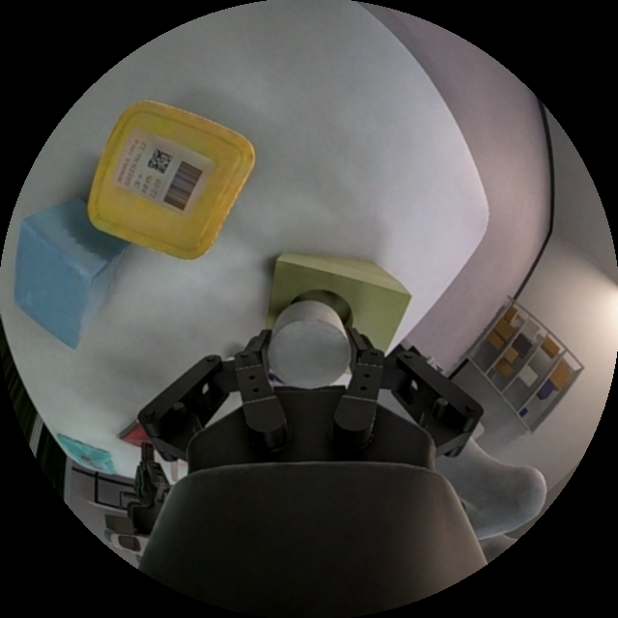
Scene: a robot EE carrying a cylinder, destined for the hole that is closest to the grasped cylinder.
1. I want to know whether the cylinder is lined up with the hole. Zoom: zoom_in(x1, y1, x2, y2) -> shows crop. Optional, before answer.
zoom_in(240, 210, 380, 350)
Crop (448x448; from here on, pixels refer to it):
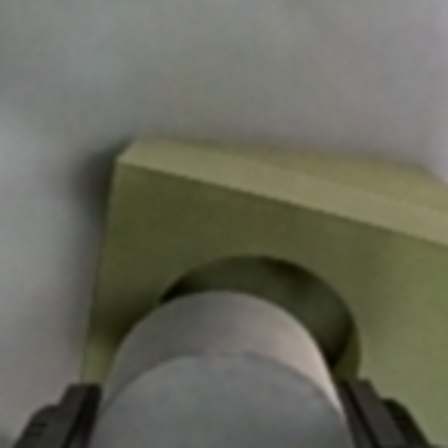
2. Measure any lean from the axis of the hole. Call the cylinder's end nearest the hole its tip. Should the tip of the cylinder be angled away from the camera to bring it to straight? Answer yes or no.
no
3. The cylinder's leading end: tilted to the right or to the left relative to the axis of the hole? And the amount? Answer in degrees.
left, 5.4 deg
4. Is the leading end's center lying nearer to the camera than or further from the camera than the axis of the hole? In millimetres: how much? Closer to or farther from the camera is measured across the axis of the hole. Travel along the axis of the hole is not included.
further, 8 mm
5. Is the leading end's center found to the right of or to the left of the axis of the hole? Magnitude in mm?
left, 7 mm
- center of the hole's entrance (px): [251, 357]
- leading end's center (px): [218, 394]
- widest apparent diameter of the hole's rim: 217 px
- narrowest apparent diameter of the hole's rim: 189 px
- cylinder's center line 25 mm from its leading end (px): [219, 445]
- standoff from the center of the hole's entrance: 7 mm
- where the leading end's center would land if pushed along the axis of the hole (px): [220, 380]
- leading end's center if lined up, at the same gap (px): [250, 371]
